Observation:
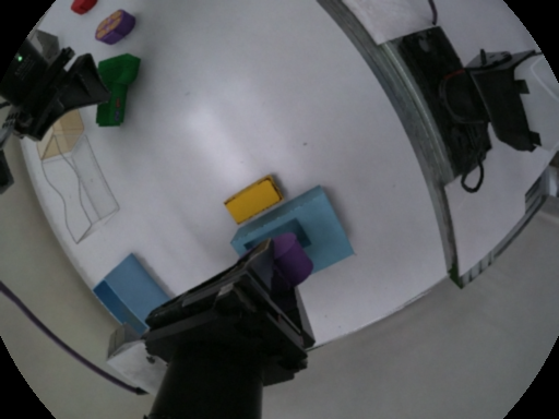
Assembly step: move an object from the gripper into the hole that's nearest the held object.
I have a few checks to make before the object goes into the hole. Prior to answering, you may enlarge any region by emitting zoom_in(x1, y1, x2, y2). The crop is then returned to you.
zoom_in(230, 200, 350, 320)
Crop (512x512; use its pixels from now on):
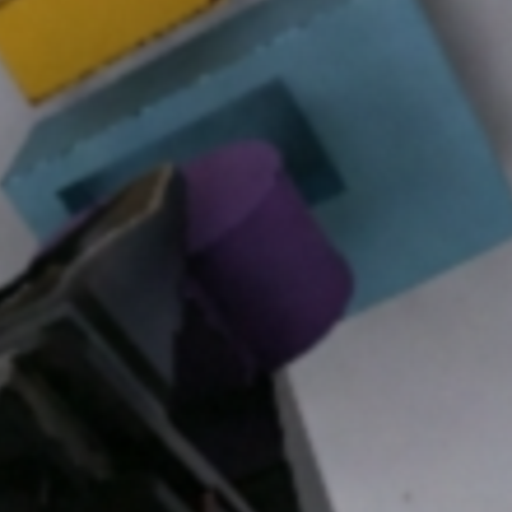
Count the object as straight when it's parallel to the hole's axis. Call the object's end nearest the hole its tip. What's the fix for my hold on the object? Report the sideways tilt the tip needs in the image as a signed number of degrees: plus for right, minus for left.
-5°
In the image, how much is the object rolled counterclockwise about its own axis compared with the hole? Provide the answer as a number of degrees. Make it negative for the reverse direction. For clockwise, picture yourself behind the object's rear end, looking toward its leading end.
0
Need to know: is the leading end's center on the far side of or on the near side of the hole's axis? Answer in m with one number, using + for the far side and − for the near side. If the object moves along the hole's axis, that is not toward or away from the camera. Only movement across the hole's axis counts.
-0.0063
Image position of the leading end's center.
(197, 226)
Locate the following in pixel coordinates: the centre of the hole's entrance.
(199, 192)
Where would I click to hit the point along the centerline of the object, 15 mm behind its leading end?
(186, 267)
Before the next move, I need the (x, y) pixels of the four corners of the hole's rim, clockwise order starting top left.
(54, 192), (280, 74), (348, 189), (128, 293)
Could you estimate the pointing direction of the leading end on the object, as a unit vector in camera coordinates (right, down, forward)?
[0.15, -0.40, 0.90]
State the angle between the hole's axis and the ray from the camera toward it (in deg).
28 deg
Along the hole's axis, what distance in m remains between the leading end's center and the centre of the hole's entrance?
Can't tell exactly from this far: probably 0.0190 to 0.0430 m. A closer look would settle it.
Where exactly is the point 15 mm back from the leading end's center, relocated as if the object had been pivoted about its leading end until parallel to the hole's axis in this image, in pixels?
(193, 262)
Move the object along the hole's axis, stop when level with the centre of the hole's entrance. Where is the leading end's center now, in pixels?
(205, 170)
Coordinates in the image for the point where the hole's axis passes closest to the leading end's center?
(191, 249)
